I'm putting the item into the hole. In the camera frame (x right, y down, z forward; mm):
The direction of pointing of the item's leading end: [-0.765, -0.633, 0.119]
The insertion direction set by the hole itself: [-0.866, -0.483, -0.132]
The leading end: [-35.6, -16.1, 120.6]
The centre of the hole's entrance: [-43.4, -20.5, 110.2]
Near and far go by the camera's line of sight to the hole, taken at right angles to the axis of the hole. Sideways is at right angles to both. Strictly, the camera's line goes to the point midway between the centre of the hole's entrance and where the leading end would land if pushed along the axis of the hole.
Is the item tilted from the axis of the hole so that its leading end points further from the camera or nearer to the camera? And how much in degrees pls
further, 14.3°
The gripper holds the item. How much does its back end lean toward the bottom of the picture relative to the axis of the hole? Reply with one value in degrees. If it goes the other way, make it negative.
10.7
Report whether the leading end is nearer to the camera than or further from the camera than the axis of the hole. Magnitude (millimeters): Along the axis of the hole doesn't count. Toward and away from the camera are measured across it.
further, 9.1 mm
